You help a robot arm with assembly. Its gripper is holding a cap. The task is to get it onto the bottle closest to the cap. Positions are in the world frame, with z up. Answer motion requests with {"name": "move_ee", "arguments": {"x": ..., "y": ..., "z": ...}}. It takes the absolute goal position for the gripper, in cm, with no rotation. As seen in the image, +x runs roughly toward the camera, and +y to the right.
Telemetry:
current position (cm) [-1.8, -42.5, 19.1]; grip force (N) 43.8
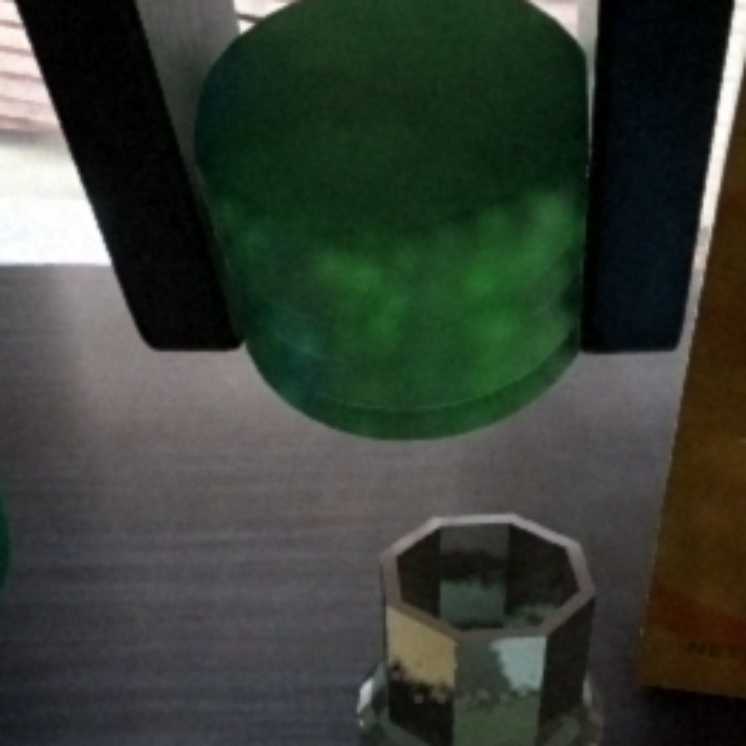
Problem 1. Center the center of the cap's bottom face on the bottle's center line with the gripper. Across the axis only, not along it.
{"name": "move_ee", "arguments": {"x": -2.1, "y": -41.9, "z": 19.1}}
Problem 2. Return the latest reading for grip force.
43.8 N
